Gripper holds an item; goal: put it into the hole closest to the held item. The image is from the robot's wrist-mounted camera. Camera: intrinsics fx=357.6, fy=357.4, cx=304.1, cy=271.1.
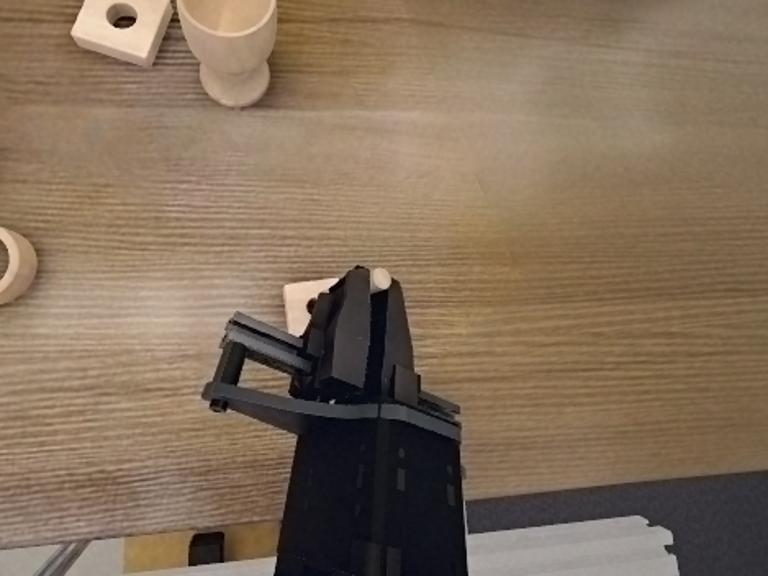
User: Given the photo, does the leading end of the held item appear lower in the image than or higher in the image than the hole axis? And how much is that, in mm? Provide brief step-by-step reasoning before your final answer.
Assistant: Leading end at [323, 299], hole at [315, 306]
Gap along the axis ≈ 4.5 mm
Pushed straight in, it lands at [322, 300]
Its miss has a component of 6.6 px toward the top of the picture
Scale that way ≈ 1.89 px/mm
Offset = 6.6 / 1.89 = 3.5 mm
So: 3.5 mm higher

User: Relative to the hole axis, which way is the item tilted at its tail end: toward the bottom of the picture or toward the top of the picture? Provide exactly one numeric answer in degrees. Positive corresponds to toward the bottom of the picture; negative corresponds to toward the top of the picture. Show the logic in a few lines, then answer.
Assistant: Leading end at [323, 299]
30 mm back along its center line: [355, 287]
If it were straight, that would be at [335, 294]
The difference has a component of 7.6 px toward the top of the picture
At about 2.25 px/mm, that's 7.6 / 2.25 = 3.4 mm
Its tail end leans asin(3.4 / 30) = 7° that way, so its leading end points toward the bottom of the picture
So: -7

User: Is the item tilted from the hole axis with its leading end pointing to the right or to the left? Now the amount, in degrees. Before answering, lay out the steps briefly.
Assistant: Leading end at [323, 299]
30 mm back along its center line: [355, 287]
If it were straight, that would be at [335, 294]
The difference has a component of 21.1 px to the right
At about 2.22 px/mm, that's 21.1 / 2.22 = 9.5 mm
Its tail end leans asin(9.5 / 30) = 18° that way, so its leading end points to the left
So: 18° left

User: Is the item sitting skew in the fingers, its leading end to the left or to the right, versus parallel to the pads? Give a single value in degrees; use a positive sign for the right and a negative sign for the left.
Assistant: 1

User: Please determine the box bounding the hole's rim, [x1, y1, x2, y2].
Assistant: [306, 297, 325, 316]

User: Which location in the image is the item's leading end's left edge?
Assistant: [316, 298]

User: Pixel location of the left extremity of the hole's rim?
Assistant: [306, 306]

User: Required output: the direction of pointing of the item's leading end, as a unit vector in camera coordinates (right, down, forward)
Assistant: [-0.42, 0.25, 0.87]

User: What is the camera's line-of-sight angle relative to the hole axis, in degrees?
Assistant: 9

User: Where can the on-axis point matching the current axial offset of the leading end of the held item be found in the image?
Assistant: [317, 306]

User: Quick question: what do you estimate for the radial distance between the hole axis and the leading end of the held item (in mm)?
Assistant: 5.0
